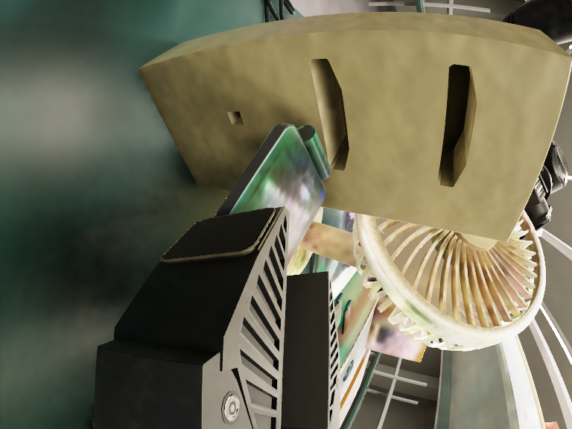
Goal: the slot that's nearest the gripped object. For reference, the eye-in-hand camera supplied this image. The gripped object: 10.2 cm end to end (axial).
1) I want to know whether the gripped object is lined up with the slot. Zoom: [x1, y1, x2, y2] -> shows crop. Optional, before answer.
[200, 10, 440, 250]
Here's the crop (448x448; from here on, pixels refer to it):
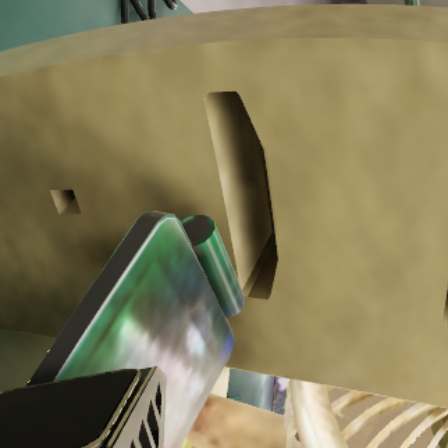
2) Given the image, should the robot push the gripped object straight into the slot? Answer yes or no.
No. Tilt the gripped object's rear end 18° toward the viewer, pivoting on its leading end. Shift the gripped object 12.7 mm toward the viewer. Then guide it straight in.
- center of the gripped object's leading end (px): (221, 254)
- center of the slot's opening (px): (248, 206)
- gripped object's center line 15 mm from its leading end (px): (189, 307)
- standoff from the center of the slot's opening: 3.8 mm
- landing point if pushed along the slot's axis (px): (226, 245)
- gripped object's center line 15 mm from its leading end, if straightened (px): (195, 296)
